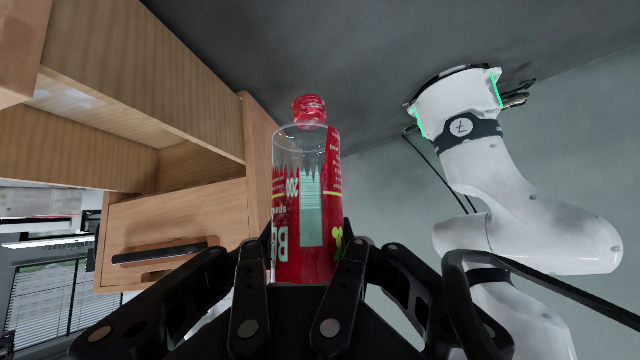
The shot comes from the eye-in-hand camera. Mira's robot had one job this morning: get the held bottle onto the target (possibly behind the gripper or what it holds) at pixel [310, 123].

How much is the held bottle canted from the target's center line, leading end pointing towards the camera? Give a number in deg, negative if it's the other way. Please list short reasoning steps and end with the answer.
If it were straight, the held bottle would be seen about 63° from end-on
It's seen about 63° from end-on
Its back end leans 63 - 63 = 0°
Answer: 0

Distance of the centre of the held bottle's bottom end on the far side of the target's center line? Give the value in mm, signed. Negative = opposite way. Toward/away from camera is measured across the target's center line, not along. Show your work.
Leading end at (306, 134), target at (310, 123)
Gap along the axis ≈ 11.1 mm
Pushed straight on, it lands at (304, 122)
Its miss has a component of 1.5 px closer to the camera
Scale that way ≈ 0.62 px/mm
Offset = 1.5 / 0.62 = 2.4 mm
Answer: -2.4

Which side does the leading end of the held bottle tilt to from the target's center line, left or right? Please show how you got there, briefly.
Leading end at (306, 134)
50 mm back along its center line: (307, 195)
If it were straight, that would be at (314, 194)
The difference has a component of 7.3 px left
At about 1.32 px/mm, that's 7.3 / 1.32 = 5.5 mm
Its back end leans asin(5.5 / 50) = 6° that way, so its leading end points right
Answer: right
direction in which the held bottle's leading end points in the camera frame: [-0.03, -0.97, 0.23]
